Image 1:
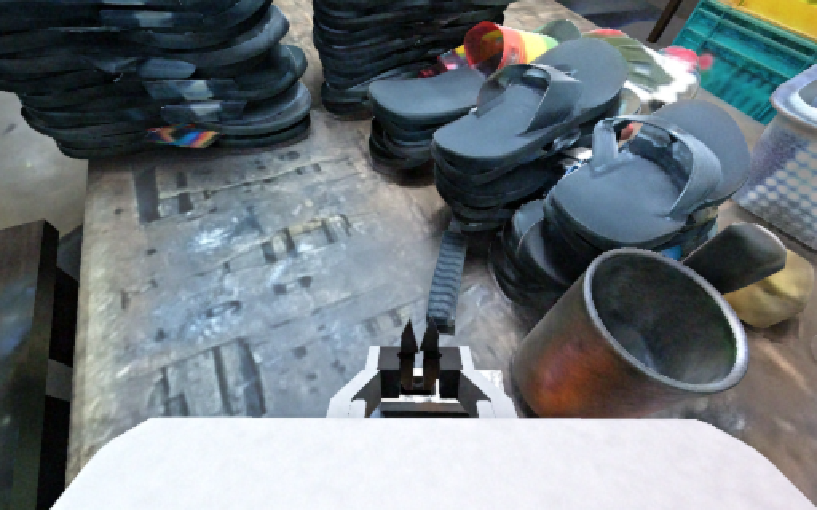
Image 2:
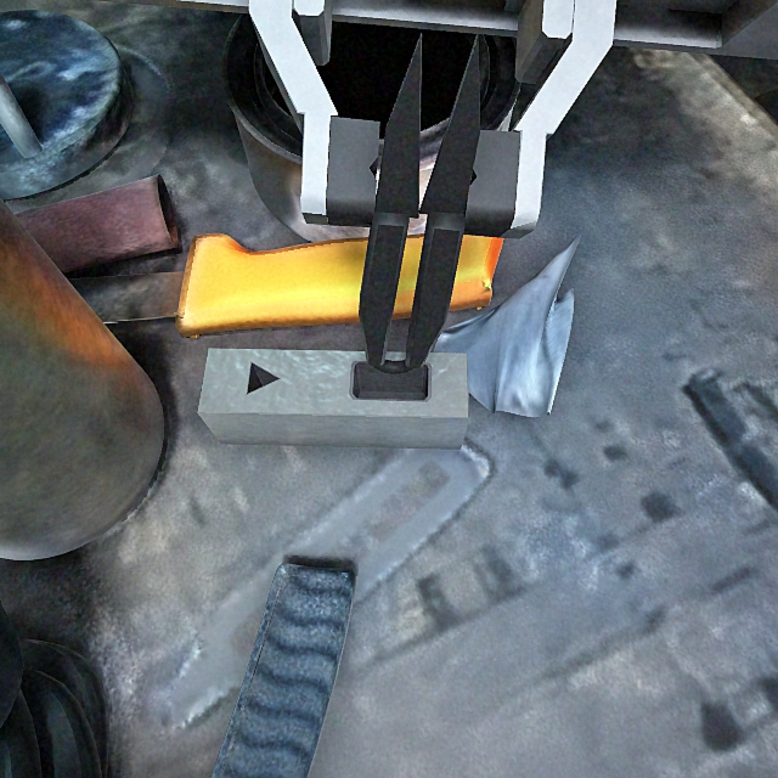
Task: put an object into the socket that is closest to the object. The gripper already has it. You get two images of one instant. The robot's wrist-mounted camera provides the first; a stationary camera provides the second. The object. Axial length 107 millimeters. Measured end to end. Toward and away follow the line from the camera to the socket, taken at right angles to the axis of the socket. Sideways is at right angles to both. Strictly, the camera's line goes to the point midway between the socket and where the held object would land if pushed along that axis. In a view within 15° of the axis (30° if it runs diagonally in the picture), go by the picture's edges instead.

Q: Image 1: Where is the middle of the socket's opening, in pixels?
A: (417, 385)

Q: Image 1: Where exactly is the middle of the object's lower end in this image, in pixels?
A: (417, 387)

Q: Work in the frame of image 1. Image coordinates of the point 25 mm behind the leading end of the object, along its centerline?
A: (418, 376)

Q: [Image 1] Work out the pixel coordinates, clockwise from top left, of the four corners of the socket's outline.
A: (400, 375), (434, 376), (435, 395), (400, 394)

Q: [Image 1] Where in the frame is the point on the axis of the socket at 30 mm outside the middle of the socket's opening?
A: (422, 371)

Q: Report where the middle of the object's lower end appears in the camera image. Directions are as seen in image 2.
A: (392, 370)

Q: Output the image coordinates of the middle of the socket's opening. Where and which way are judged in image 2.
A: (390, 381)

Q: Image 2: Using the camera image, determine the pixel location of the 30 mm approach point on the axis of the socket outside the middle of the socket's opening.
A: (389, 330)

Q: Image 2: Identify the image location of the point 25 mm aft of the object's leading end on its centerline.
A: (399, 327)

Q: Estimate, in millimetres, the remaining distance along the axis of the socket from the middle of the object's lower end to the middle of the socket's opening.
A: 2.9 mm

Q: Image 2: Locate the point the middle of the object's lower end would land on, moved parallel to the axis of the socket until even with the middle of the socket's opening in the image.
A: (392, 374)

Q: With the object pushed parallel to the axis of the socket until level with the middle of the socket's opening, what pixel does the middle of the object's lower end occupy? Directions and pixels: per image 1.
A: (417, 389)

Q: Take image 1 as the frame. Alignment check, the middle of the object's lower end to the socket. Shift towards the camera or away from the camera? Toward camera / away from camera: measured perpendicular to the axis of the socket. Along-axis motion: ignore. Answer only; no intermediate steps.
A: Away

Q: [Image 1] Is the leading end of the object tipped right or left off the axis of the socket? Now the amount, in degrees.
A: 4 deg right

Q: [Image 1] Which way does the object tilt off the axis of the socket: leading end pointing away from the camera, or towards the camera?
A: Away

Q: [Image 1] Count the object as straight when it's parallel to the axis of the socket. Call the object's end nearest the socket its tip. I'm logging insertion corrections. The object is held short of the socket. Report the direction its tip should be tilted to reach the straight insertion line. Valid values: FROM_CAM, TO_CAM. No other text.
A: TO_CAM
